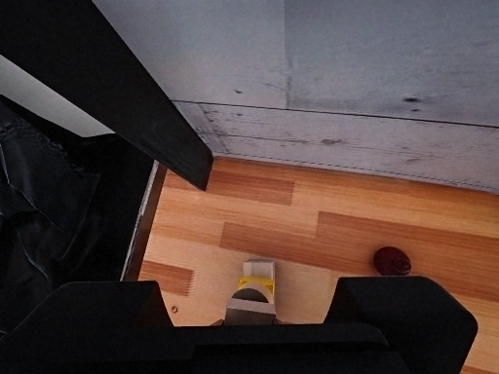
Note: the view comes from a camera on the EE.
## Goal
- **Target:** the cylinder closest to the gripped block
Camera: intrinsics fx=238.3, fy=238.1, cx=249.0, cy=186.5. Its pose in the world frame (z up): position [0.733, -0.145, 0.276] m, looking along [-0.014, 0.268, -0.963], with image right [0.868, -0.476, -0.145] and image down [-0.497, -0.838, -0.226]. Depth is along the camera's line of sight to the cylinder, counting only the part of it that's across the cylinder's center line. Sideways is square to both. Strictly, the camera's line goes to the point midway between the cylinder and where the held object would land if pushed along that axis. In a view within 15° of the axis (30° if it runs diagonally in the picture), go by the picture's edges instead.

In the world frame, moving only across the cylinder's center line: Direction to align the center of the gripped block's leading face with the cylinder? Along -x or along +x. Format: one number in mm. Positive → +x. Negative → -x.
2
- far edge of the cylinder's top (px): (237, 333)

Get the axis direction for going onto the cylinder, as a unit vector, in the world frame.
[0.00, 0.00, -1.00]

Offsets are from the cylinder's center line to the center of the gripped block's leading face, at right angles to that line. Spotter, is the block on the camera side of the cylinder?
No

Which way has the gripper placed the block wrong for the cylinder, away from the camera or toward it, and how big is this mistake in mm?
Away from the camera, 4 mm.

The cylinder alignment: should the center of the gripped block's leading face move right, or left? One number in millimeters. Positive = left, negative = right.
3

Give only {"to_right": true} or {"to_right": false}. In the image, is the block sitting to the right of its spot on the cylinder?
{"to_right": true}

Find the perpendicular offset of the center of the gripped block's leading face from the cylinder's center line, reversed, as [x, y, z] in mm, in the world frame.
[1.9, 4.5, 0.0]

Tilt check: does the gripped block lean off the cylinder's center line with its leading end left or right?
left
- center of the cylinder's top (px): (248, 311)
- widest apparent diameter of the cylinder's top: 49 px
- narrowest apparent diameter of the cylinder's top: 44 px
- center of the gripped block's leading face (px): (247, 323)
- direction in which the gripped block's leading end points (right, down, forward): [-0.02, 0.06, 1.00]
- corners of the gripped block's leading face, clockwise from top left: (227, 297), (273, 303), (267, 350), (221, 344)
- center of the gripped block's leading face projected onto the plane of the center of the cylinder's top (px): (249, 319)

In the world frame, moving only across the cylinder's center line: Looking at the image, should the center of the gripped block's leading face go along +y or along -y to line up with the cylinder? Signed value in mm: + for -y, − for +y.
-5

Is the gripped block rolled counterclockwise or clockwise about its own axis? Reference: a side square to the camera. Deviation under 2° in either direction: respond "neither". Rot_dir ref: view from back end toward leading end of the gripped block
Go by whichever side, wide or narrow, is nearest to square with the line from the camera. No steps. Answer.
clockwise
